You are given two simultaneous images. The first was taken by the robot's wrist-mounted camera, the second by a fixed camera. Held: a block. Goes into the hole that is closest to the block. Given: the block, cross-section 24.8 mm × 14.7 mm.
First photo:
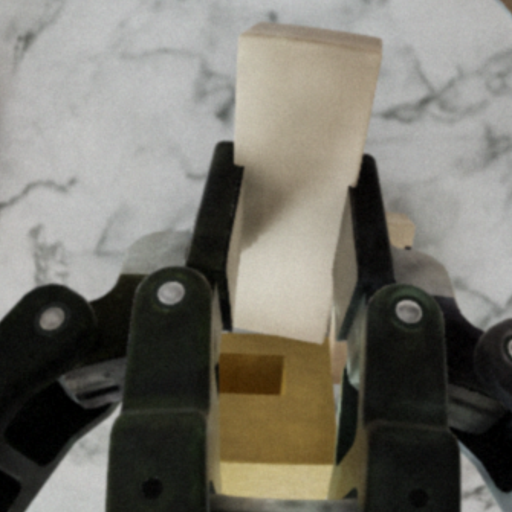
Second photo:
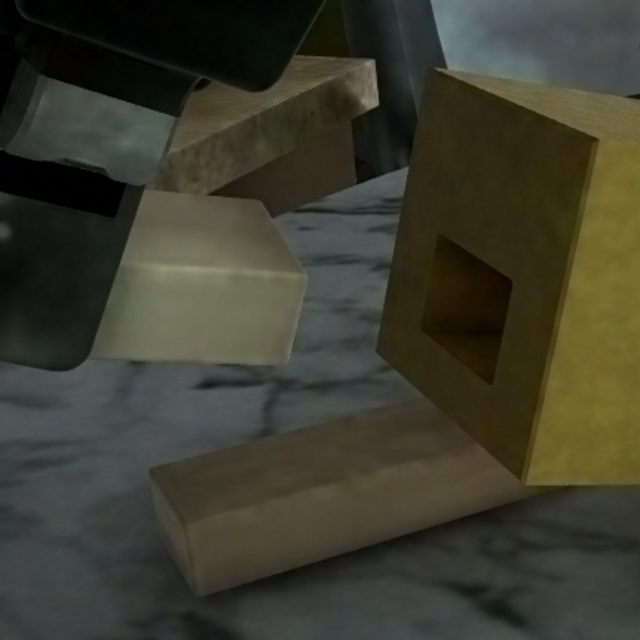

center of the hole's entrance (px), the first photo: [244, 373]
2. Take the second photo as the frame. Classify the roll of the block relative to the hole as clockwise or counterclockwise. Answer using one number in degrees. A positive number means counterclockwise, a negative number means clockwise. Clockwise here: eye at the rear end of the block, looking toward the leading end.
-11
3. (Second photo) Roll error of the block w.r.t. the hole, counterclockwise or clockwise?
clockwise
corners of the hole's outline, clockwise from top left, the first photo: [206, 352], [285, 355], [285, 395], [201, 392]
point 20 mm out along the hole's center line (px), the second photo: [337, 298]
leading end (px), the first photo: [282, 317]
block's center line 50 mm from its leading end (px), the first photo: [300, 152]
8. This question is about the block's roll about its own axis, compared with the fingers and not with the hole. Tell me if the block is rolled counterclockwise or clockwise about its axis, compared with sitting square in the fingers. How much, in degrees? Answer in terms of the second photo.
clockwise, 10°
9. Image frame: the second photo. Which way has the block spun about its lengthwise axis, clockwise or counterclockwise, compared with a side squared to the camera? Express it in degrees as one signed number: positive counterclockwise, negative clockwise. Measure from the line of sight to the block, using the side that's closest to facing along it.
-27
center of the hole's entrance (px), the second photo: [464, 306]
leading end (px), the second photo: [275, 280]
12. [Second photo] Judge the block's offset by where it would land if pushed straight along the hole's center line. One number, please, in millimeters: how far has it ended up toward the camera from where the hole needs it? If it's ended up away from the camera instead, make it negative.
-10 mm
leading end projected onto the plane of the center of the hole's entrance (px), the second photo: [434, 291]
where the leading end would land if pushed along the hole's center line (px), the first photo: [277, 372]
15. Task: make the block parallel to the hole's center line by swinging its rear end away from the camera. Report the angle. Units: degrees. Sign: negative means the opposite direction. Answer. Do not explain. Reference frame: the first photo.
-1
